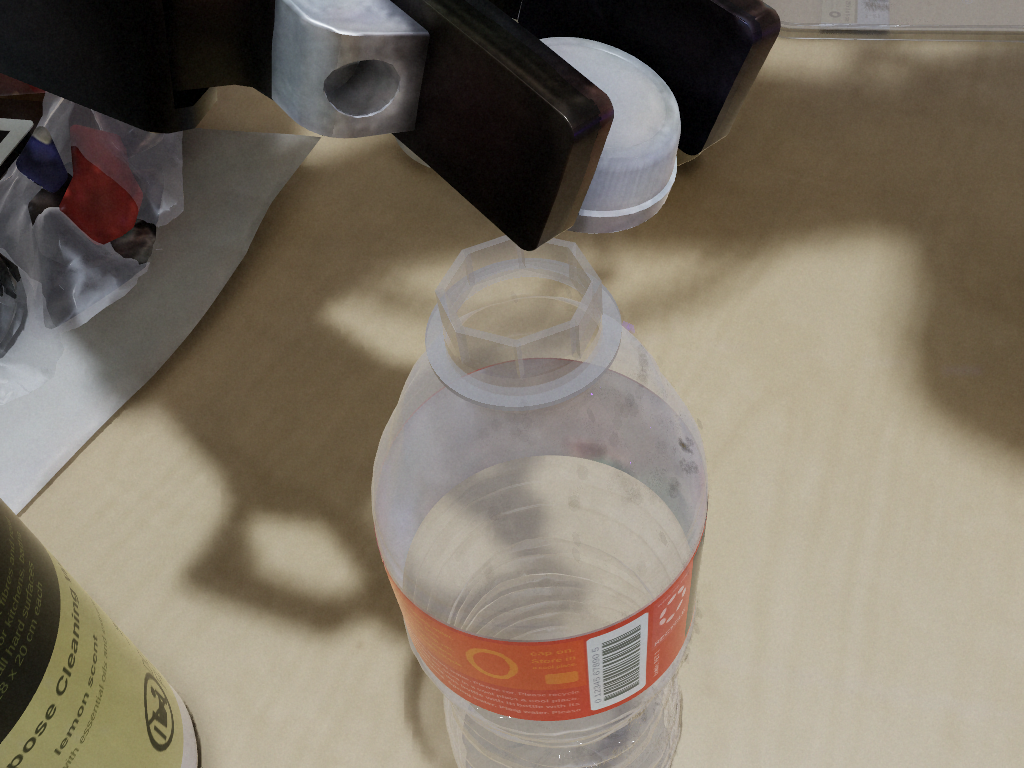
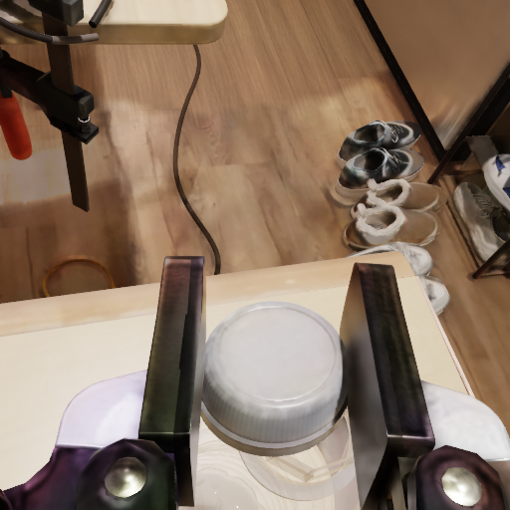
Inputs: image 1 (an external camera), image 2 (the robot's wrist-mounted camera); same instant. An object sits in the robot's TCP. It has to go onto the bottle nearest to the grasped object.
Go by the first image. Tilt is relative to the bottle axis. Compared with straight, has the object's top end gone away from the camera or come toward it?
Toward
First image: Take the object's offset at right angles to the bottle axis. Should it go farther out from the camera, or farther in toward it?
Farther in toward the camera, 9 mm.
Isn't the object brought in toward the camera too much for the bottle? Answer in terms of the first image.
No
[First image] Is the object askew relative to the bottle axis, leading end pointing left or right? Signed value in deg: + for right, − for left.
-15.5
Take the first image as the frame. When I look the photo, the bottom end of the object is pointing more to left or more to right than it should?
left
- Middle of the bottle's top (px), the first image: (517, 284)
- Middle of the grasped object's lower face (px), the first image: (571, 158)
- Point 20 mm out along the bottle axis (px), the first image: (505, 176)
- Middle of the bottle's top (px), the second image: (313, 416)
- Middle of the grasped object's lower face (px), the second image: (272, 386)
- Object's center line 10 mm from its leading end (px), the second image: (275, 355)
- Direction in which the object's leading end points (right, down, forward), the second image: [-0.05, 0.72, 0.69]
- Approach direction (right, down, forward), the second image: [-0.19, 0.53, 0.83]
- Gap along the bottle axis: 15 mm
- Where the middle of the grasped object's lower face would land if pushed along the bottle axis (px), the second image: (256, 410)
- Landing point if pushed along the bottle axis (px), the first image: (575, 240)
